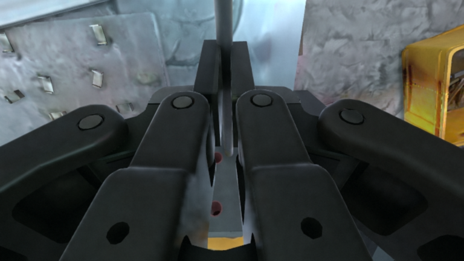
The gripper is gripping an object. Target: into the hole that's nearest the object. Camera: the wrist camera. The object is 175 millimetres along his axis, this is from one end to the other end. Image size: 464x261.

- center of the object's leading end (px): (228, 153)
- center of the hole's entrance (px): (216, 157)
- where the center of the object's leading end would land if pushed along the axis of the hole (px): (228, 153)
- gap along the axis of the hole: 0.5 mm
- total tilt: 1°
